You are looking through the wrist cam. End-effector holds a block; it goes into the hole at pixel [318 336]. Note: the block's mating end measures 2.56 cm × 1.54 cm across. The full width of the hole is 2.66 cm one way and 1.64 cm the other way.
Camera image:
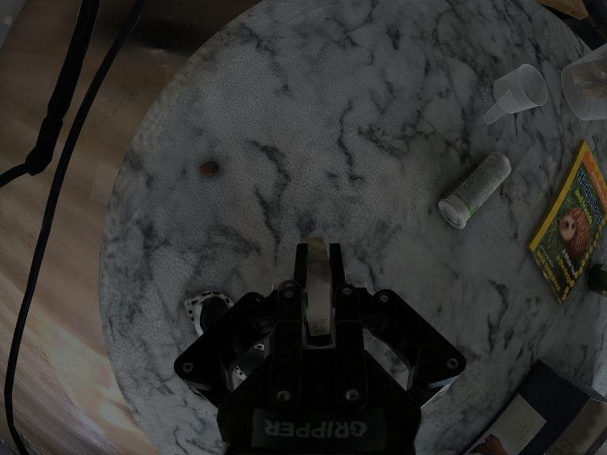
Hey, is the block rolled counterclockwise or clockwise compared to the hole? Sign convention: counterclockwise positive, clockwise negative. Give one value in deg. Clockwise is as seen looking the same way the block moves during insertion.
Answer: 2

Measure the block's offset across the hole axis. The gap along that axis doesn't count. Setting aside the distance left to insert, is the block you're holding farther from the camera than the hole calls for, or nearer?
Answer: Farther

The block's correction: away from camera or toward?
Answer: Toward the camera.

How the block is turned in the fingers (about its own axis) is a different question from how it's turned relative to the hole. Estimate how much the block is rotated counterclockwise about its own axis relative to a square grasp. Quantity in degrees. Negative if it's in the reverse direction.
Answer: 8

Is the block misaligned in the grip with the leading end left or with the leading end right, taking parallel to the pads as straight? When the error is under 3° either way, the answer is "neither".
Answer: neither

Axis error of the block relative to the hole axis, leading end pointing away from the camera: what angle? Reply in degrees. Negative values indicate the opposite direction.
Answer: -1

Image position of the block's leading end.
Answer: (317, 323)

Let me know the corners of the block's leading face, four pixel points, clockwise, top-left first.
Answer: (306, 312), (324, 309), (329, 334), (310, 337)

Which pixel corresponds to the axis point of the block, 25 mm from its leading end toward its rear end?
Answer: (315, 302)

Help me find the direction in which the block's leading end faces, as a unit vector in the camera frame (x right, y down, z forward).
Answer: [0.09, 0.82, 0.56]

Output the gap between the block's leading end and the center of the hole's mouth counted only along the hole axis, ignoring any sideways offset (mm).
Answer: 4

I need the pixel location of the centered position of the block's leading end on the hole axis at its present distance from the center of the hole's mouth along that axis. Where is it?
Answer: (318, 334)

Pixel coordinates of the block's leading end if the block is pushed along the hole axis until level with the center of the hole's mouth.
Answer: (318, 325)
